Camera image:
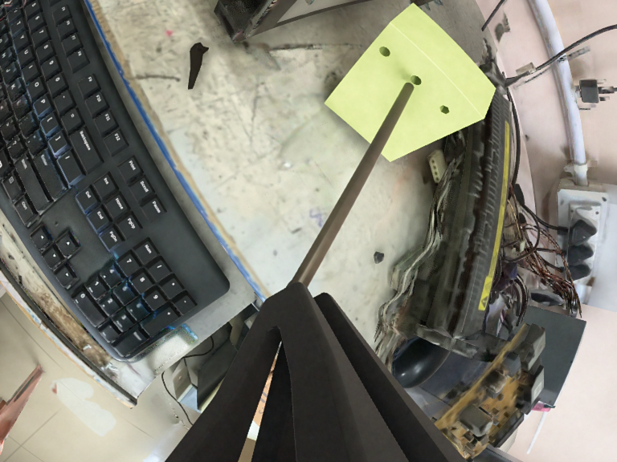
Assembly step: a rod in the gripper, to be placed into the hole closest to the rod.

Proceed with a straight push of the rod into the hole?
Not yet. Tilt the rod's back end 4.8 degrees to the left and 8.2 degrees away from the viewer, pivoting on its leading end. Move the rod 0.8 mm to the right and 2.0 mm toward the viewer. Then slide it straight in.
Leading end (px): (409, 86)
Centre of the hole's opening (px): (415, 80)
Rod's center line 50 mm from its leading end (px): (375, 149)
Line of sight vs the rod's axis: 35.3 degrees
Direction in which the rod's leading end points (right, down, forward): [0.48, -0.80, 0.35]
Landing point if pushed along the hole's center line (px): (413, 81)
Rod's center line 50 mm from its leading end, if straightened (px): (360, 151)
